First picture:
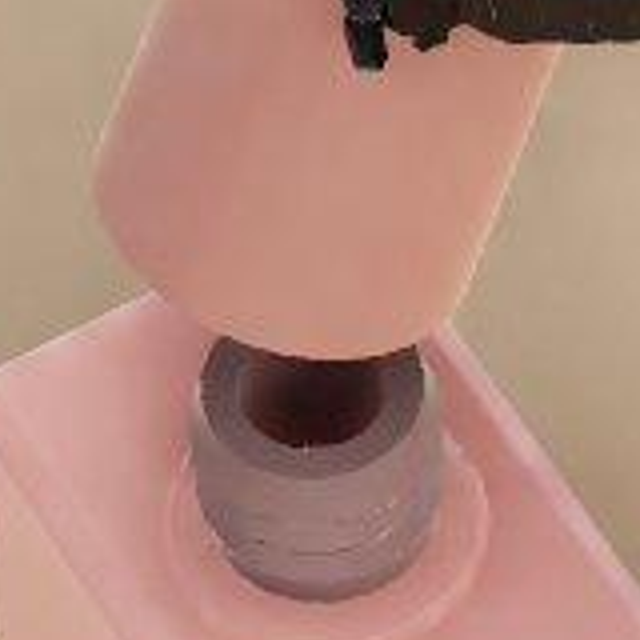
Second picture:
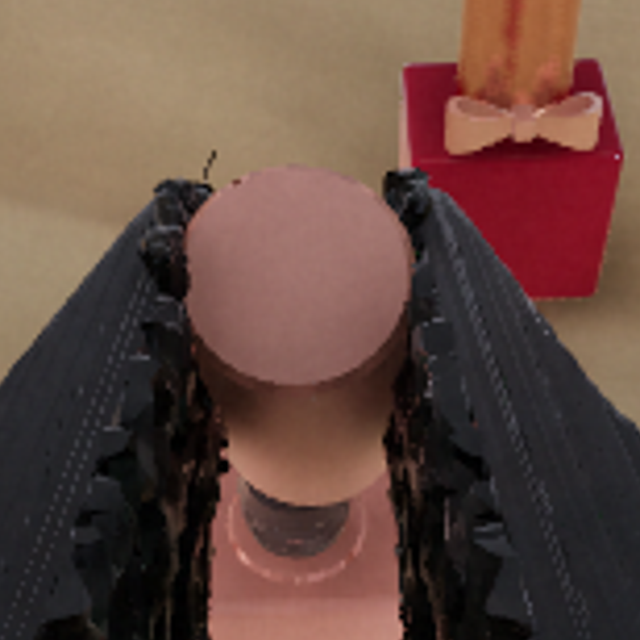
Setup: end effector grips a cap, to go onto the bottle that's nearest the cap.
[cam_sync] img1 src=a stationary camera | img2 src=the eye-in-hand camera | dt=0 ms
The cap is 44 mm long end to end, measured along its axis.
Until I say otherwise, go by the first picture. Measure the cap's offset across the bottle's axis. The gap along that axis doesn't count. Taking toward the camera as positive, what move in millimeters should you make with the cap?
2 mm
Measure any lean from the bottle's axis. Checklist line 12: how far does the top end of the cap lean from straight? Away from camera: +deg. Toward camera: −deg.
9°
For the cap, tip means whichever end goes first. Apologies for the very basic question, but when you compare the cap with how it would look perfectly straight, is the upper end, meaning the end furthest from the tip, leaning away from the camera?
Yes
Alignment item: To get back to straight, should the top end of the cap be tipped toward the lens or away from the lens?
The top end should be tipped 9° toward the lens.
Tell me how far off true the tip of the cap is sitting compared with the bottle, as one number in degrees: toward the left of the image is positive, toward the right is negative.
20°
